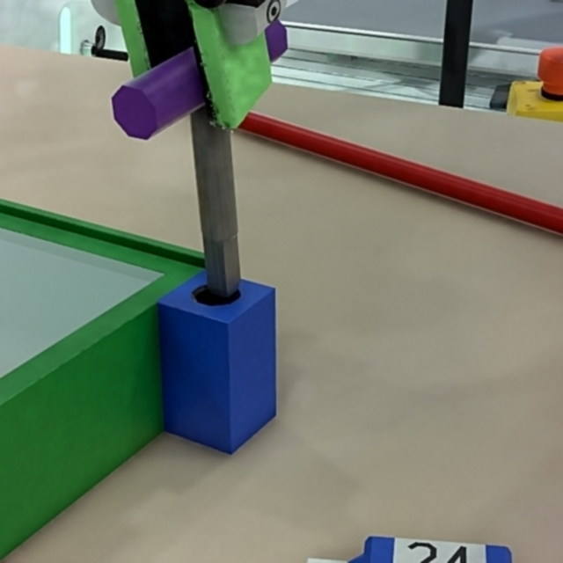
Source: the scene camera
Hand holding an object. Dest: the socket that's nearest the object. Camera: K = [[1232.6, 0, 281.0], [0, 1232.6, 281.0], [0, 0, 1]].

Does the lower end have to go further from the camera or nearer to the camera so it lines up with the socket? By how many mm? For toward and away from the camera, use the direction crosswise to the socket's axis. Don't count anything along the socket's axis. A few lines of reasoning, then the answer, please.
Lower end at (224, 291), socket at (216, 294)
Gap along the axis ≈ 1.5 mm
Pushed straight in, it lands at (225, 296)
Its miss has a component of 2.0 px nearer to the camera
Scale that way ≈ 1.41 px/mm
Offset = 2.0 / 1.41 = 1.4 mm
Answer: Further, 1.4 mm

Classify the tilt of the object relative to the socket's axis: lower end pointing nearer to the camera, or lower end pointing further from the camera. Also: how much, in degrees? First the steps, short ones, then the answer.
If it were straight, the object would be seen about 63° from end-on
It's seen about 60° from end-on
Its back end leans 63 - 60 = 3° nearer to the camera, so its lower end points further from the camera
Answer: Further, 3 degrees

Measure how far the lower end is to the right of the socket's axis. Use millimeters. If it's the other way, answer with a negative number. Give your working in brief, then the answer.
Lower end at (224, 291), socket at (216, 294)
Gap along the axis ≈ 1.5 mm
Pushed straight in, it lands at (225, 296)
Its miss has a component of 9.0 px to the right
Scale that way ≈ 3.12 px/mm
Offset = 9.0 / 3.12 = 2.9 mm
Answer: 2.9
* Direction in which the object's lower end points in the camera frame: [0.05, 0.87, 0.50]
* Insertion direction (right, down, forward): [0.00, 0.90, 0.44]
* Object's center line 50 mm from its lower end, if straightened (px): (221, 143)
